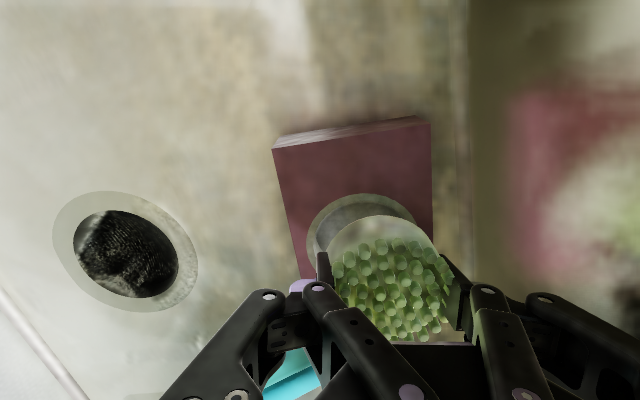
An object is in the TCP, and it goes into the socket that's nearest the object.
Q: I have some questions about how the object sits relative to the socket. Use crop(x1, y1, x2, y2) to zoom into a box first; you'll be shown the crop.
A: crop(260, 120, 460, 320)
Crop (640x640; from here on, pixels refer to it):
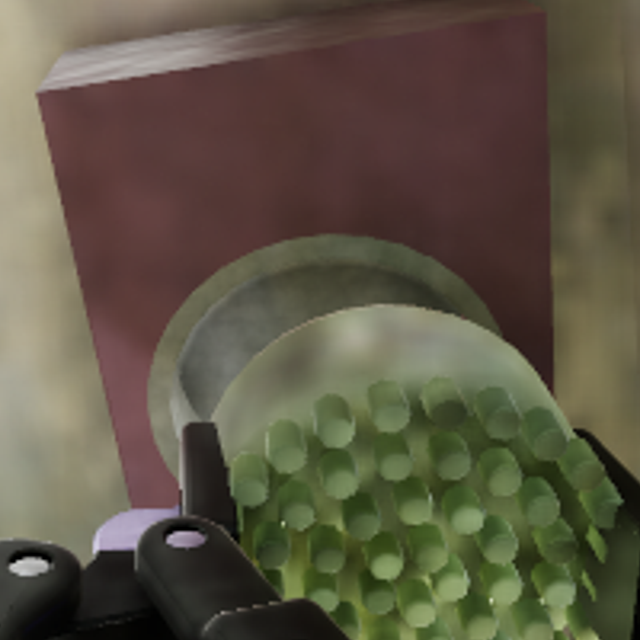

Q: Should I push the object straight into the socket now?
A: No. Shift the object 6.6 mm left and 3.1 mm to the far side. Then push it straight in.

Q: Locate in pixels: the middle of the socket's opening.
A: (328, 401)

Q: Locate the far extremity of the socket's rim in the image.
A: (356, 526)

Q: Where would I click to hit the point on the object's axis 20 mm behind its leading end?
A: (395, 522)

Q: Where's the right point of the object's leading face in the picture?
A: (541, 415)

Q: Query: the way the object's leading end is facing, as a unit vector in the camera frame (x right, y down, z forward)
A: [0.00, -0.40, 0.92]

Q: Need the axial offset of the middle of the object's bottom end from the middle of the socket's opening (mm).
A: 23.0

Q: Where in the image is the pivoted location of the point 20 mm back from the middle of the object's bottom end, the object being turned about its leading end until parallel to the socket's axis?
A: (393, 522)

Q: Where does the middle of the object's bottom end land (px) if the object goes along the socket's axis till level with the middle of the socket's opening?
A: (357, 382)
